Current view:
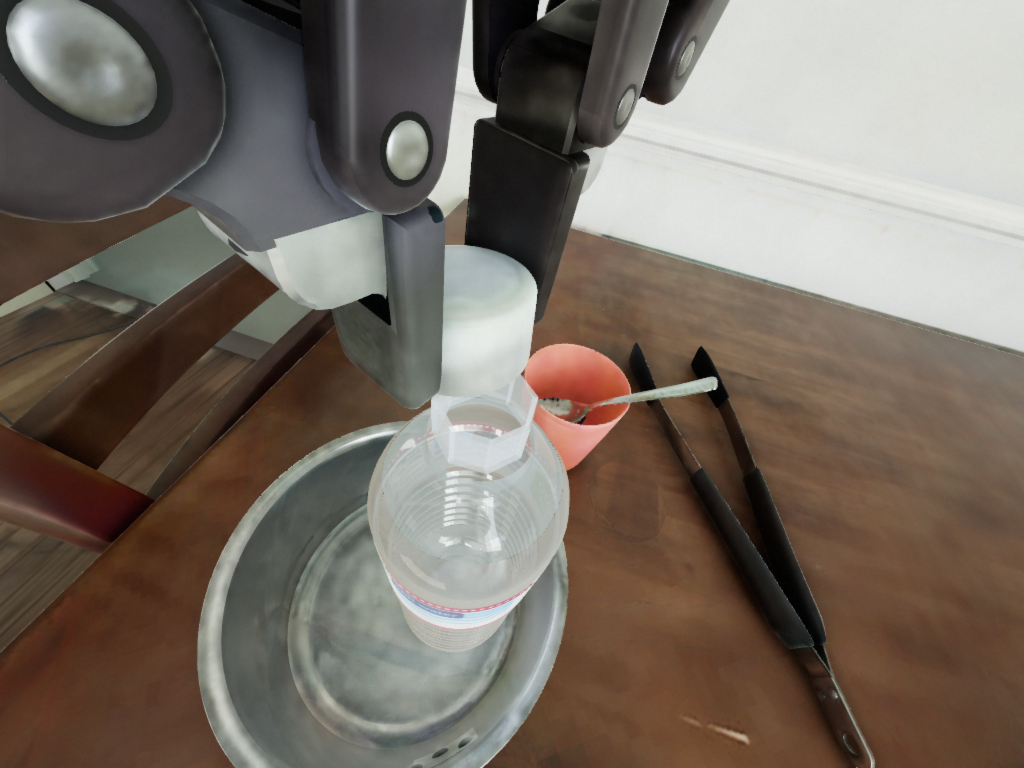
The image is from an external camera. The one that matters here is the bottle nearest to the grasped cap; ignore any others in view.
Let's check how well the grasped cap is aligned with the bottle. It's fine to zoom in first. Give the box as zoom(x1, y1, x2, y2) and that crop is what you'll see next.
zoom(320, 230, 580, 490)
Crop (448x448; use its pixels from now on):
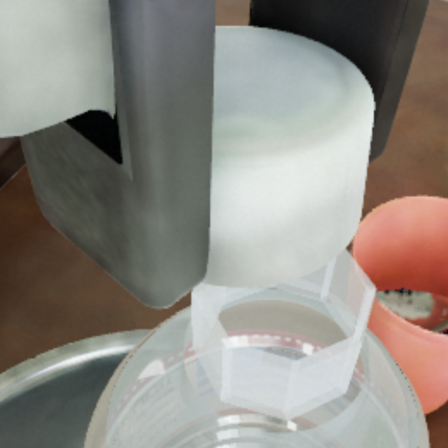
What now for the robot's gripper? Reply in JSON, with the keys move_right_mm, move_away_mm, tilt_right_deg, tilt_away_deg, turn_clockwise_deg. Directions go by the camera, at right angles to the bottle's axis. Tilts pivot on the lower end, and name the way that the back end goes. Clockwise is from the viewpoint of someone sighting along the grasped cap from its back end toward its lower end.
{"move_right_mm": 6.7, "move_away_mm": -6.0, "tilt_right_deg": 4, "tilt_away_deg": -3, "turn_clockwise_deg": 0}
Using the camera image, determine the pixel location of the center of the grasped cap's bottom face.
(243, 201)
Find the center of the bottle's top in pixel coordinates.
(286, 290)
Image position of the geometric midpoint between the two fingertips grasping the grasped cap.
(224, 190)
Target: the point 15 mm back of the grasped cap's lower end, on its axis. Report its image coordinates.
(241, 96)
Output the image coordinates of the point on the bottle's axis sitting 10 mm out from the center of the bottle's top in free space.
(294, 239)
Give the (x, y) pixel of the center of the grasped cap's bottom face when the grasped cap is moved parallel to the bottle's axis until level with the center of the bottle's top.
(240, 252)
